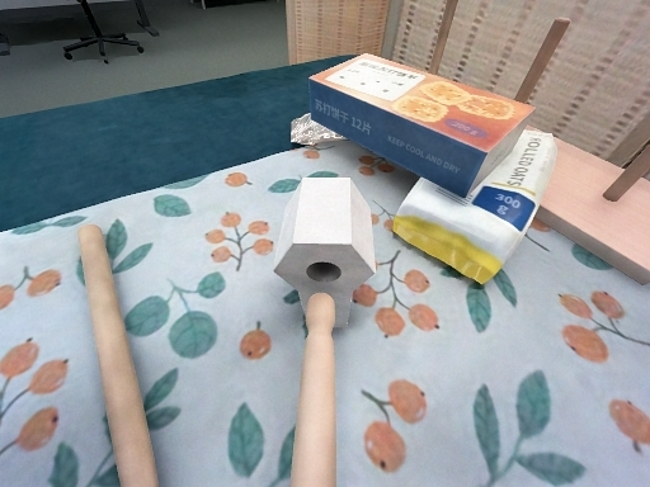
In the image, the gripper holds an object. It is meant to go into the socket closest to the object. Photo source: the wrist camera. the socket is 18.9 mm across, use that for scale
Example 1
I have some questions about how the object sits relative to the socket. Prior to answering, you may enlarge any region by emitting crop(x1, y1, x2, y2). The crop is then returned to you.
crop(240, 250, 390, 400)
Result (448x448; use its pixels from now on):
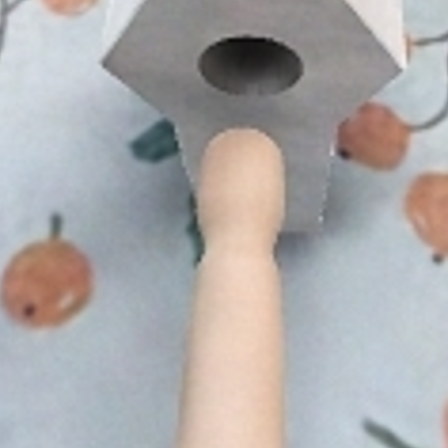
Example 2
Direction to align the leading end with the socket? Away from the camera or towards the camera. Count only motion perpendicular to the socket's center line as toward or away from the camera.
Towards
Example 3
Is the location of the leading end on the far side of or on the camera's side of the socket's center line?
Far side
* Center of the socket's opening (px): [250, 67]
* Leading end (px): [243, 133]
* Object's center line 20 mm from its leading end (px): [239, 236]
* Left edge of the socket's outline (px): [197, 64]
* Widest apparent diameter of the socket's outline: 106 px
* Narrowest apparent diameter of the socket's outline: 61 px
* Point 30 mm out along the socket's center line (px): [241, 225]
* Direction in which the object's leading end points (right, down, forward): [0.03, -0.74, 0.67]
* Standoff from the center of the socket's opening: 7.7 mm
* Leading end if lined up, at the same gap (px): [248, 104]
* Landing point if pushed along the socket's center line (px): [245, 97]
